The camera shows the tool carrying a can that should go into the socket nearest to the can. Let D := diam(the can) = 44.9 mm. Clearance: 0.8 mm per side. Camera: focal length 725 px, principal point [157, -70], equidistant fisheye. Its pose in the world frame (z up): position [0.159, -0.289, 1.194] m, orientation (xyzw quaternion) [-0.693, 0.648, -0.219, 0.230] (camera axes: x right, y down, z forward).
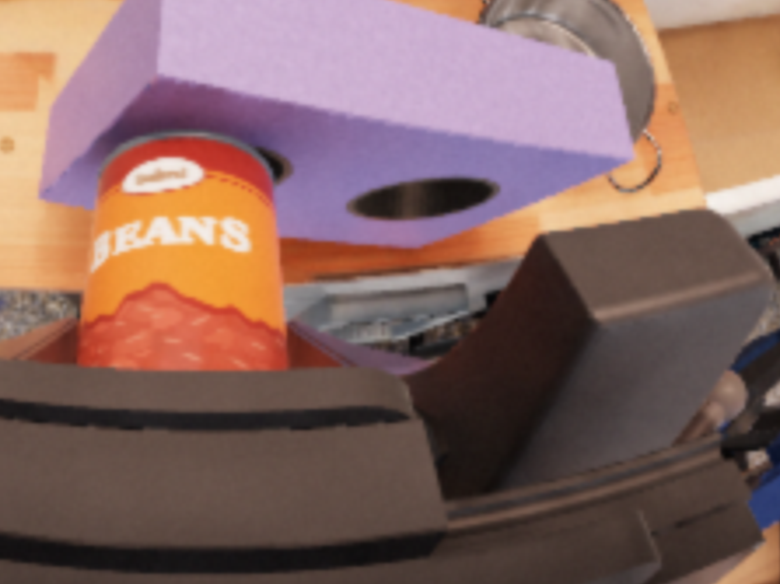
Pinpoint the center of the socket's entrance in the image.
[200, 170]
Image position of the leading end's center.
[185, 187]
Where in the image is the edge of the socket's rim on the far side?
[198, 194]
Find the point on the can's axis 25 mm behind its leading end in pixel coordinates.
[183, 269]
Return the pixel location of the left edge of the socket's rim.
[117, 166]
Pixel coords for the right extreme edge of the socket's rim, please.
[283, 173]
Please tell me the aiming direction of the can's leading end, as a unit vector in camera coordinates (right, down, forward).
[0.04, -0.50, 0.86]
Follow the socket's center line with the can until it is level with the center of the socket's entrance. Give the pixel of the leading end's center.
[187, 152]
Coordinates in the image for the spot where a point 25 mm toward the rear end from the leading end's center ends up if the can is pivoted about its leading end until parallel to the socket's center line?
[180, 283]
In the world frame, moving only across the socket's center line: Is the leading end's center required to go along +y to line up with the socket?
No
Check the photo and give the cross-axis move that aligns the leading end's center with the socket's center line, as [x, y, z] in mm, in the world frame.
[0.0, -4.2, -15.2]
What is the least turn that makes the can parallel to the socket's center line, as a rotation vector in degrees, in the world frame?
[0, -23, -1]
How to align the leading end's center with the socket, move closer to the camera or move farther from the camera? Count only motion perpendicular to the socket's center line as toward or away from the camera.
Farther
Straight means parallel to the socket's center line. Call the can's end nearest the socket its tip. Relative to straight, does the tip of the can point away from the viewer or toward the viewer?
away
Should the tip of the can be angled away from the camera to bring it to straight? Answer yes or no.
no
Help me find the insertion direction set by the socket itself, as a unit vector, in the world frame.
[1.00, 0.00, 0.00]
